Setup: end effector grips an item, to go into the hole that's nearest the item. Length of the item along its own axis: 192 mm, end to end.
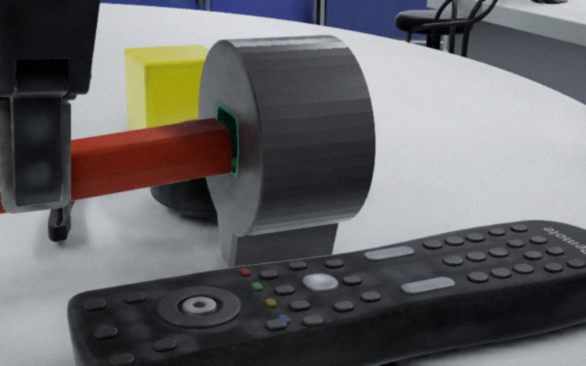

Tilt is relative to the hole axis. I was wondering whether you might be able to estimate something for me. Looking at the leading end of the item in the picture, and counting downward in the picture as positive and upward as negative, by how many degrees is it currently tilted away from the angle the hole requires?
-3.8°

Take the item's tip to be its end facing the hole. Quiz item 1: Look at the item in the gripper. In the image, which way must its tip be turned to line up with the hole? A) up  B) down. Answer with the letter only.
B

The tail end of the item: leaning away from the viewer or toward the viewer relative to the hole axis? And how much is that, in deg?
0.6° away

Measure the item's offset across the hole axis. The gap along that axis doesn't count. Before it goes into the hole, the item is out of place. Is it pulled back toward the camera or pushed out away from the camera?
Pulled back

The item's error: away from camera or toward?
Toward the camera.

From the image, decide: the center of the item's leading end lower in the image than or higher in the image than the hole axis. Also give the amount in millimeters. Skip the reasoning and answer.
1.8 mm lower

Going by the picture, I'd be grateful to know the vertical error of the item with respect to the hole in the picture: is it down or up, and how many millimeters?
Down, 1.8 mm

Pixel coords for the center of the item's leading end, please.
(222, 144)

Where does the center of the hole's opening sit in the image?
(226, 139)

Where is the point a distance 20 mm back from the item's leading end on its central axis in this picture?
(170, 153)

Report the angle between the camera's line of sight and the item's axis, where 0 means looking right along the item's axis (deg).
72.9

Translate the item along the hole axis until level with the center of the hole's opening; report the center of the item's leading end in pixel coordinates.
(229, 144)

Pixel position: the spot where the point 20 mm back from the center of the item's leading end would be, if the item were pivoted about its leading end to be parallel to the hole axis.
(170, 149)

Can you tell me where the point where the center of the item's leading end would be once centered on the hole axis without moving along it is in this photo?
(220, 140)
